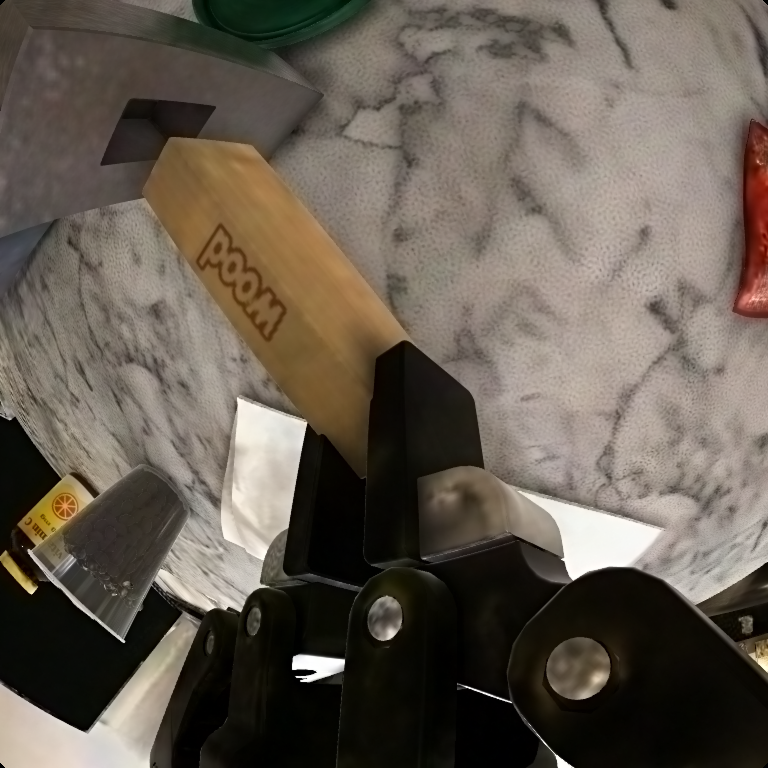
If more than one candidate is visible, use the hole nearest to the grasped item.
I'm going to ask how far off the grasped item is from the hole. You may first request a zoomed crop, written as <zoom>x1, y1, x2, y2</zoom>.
<zoom>110, 40, 520, 450</zoom>
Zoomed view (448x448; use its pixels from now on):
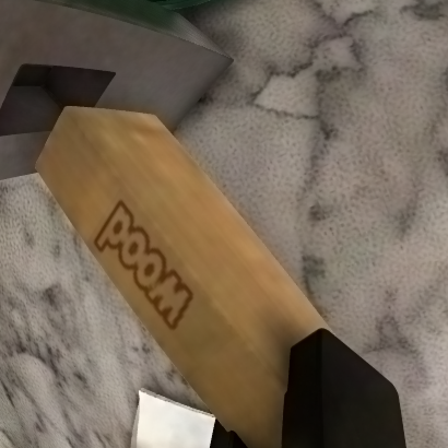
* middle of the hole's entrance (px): [55, 100]
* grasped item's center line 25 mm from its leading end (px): [159, 218]
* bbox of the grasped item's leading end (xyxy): [32, 104, 155, 167]
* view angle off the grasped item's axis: 52°
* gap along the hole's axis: 13.8 mm
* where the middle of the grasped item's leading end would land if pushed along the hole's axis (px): [64, 101]
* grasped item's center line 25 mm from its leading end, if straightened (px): [169, 216]
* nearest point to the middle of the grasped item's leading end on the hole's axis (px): [87, 136]
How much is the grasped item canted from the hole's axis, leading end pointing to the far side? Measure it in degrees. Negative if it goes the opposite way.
5
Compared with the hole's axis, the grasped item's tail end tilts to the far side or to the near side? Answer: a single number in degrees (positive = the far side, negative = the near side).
-5
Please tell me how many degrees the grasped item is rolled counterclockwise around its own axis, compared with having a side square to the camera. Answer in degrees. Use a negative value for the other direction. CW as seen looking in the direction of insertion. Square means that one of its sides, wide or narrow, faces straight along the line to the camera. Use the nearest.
34
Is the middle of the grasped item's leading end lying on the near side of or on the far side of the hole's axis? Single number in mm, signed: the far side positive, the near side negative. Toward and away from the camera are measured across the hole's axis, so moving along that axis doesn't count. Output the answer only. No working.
2.6
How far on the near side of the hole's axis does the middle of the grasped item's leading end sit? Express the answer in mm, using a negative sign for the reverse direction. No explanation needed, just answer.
-2.6
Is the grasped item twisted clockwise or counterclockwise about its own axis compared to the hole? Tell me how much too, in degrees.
1° counterclockwise
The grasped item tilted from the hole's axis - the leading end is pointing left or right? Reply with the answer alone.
right
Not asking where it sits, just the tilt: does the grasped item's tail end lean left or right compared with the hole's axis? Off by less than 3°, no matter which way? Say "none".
left
